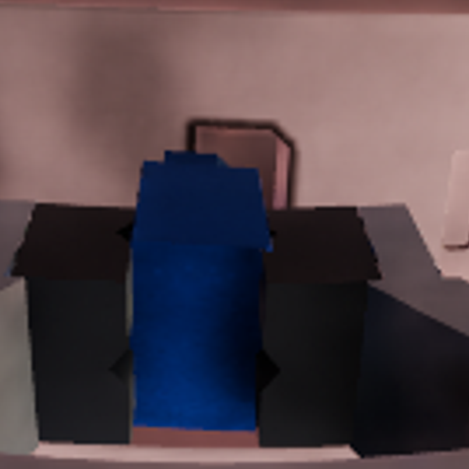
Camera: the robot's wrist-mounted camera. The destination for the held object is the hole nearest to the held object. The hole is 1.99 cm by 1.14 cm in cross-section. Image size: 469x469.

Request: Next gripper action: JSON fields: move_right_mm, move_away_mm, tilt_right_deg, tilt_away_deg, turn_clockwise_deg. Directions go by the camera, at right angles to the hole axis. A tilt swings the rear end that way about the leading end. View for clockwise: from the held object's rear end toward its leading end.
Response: {"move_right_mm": 5.3, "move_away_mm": 2.2, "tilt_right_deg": 1, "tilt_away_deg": 0, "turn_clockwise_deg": -2}
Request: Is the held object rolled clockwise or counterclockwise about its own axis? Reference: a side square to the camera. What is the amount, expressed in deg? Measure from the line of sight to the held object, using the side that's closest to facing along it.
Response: Clockwise, 3°
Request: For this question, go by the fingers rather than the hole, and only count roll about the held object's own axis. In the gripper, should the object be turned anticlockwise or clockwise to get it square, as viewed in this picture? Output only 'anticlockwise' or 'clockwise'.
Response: anticlockwise
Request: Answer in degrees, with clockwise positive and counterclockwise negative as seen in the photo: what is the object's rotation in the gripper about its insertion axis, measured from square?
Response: +3°
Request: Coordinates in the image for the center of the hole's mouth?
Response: (240, 203)
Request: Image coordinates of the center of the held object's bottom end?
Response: (195, 217)
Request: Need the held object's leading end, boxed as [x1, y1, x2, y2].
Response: [158, 150, 233, 279]
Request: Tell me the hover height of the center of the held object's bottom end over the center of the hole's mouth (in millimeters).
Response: 7.6 mm
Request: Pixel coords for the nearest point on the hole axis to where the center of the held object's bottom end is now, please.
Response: (243, 231)
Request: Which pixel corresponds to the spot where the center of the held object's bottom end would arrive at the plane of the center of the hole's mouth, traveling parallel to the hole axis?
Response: (195, 189)
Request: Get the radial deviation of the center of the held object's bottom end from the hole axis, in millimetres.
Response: 5.8 mm
